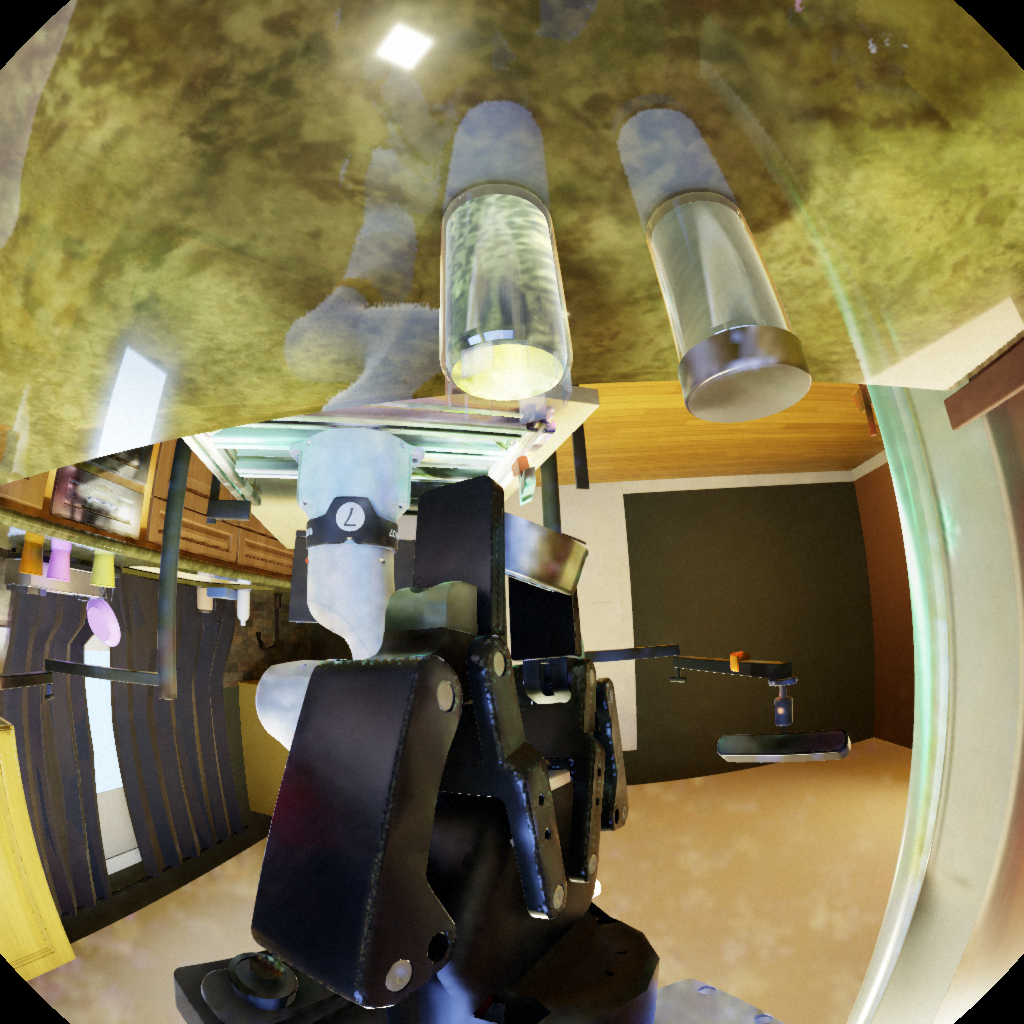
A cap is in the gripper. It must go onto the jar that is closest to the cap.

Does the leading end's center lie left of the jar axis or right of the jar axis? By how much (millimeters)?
0.1 mm right
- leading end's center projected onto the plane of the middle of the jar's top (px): (508, 401)
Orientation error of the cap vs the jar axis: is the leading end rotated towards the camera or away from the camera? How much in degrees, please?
4° towards
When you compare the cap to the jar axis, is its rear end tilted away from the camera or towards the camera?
away
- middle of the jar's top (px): (508, 399)
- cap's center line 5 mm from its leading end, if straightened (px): (514, 544)
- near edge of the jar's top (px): (507, 366)
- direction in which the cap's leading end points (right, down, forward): [0.34, -0.93, 0.15]
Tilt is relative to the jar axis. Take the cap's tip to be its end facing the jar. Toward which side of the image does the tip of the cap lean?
Right
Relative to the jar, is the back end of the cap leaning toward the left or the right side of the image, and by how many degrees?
Toward the left side, 22 degrees
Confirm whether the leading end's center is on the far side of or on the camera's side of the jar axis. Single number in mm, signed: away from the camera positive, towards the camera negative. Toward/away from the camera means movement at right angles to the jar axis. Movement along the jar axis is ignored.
1.8
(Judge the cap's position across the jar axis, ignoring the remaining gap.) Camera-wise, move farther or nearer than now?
Nearer
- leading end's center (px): (513, 526)
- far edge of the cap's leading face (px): (515, 536)
